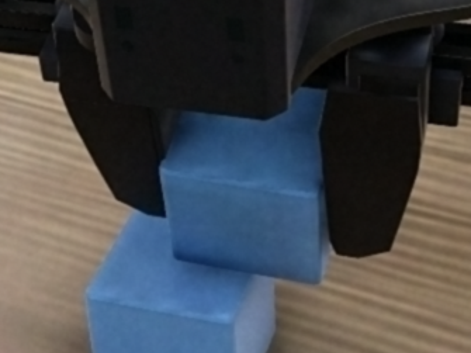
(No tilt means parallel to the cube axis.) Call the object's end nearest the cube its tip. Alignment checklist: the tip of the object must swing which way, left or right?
left

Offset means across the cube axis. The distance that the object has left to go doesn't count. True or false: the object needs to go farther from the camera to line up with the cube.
False

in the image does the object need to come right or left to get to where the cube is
left

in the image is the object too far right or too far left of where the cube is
too far right

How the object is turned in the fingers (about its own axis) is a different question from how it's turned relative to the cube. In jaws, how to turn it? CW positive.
-3°

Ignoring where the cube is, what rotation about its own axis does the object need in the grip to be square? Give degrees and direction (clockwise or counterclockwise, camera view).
3° counterclockwise

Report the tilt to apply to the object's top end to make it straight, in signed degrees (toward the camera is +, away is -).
-16°

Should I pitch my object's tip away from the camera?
No.
